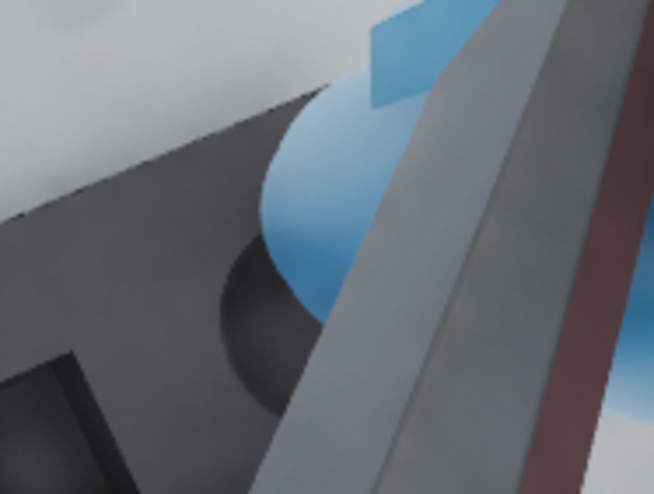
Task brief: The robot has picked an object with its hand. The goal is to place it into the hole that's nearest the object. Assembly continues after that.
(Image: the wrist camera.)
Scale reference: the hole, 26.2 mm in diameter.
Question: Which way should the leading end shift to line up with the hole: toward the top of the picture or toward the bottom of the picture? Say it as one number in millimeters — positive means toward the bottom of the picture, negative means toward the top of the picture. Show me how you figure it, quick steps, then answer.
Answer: Leading end at [364, 211], hole at [325, 322]
Gap along the axis ≈ 39.3 mm
Pushed straight in, it lands at [256, 292]
Its miss has a component of 25.4 px toward the top of the picture
Scale that way ≈ 8.24 px/mm
Offset = 25.4 / 8.24 = 3.1 mm
=> +3.1

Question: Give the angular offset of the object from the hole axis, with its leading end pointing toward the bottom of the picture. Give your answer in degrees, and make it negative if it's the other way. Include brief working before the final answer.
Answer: Leading end at [364, 211]
10 mm back along its center line: [384, 209]
If it were straight, that would be at [395, 187]
The difference has a component of 21.9 px toward the bottom of the picture
At about 9.44 px/mm, that's 21.9 / 9.44 = 2.3 mm
Its tail end leans asin(2.3 / 10) = 13° that way, so its leading end points toward the top of the picture
=> -13

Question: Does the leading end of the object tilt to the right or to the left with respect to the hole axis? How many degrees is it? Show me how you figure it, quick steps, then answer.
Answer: Leading end at [364, 211]
10 mm back along its center line: [384, 209]
If it were straight, that would be at [395, 187]
The difference has a component of 9.9 px to the left
At about 9.24 px/mm, that's 9.9 / 9.24 = 1.1 mm
Its tail end leans asin(1.1 / 10) = 6° that way, so its leading end points to the right
=> Right, 6°
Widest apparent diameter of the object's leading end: 215 px
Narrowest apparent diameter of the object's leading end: 209 px
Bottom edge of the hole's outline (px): [326, 431]
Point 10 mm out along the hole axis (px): [352, 304]
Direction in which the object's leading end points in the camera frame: [-0.19, 0.01, 0.98]
